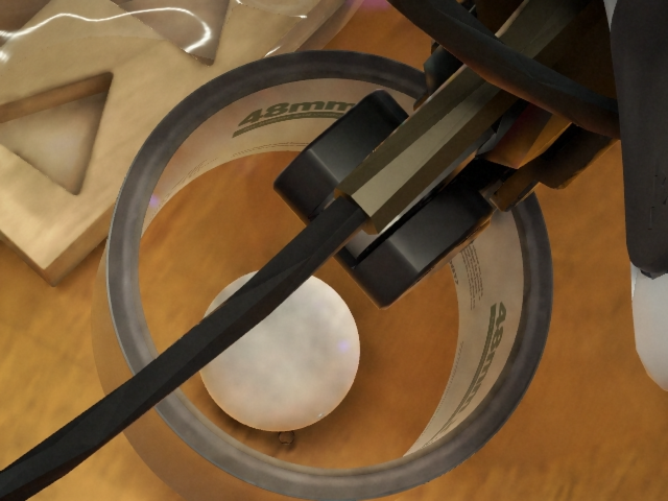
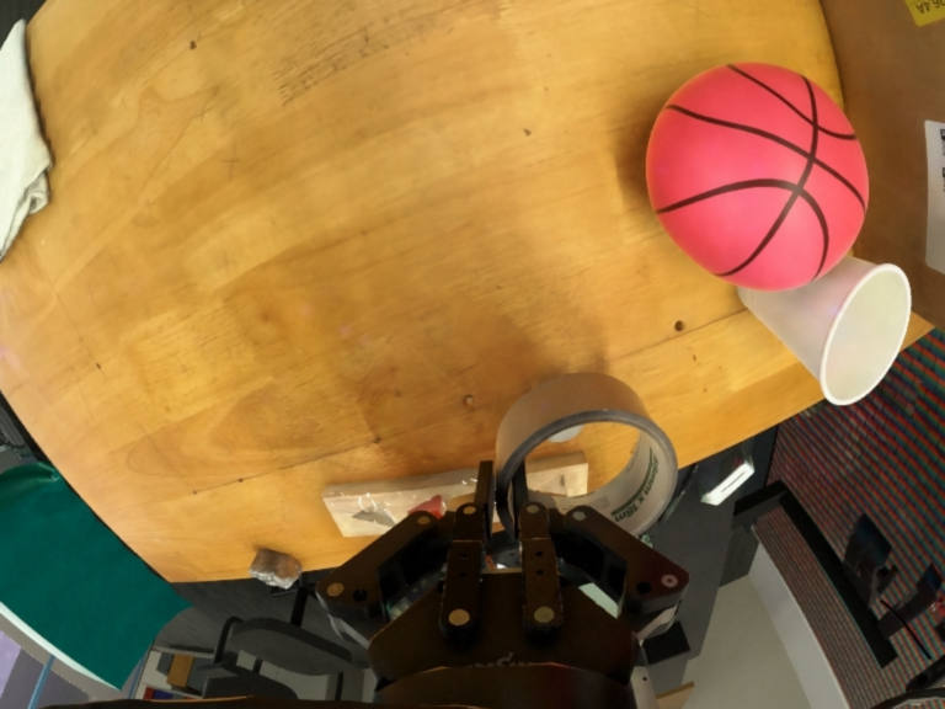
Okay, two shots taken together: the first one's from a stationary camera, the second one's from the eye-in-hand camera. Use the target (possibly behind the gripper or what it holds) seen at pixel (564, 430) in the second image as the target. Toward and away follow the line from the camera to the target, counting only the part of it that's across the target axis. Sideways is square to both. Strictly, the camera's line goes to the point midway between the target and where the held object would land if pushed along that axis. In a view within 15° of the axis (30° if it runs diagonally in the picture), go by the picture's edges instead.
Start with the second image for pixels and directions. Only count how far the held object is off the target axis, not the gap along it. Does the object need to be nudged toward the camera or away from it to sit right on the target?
Away from it
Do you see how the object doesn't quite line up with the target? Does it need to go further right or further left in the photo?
It needs to go further left.
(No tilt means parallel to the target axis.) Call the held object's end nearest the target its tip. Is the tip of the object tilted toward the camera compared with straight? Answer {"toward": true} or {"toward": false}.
{"toward": false}
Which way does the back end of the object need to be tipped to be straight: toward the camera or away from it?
The back end needs to be tipped away from the camera.
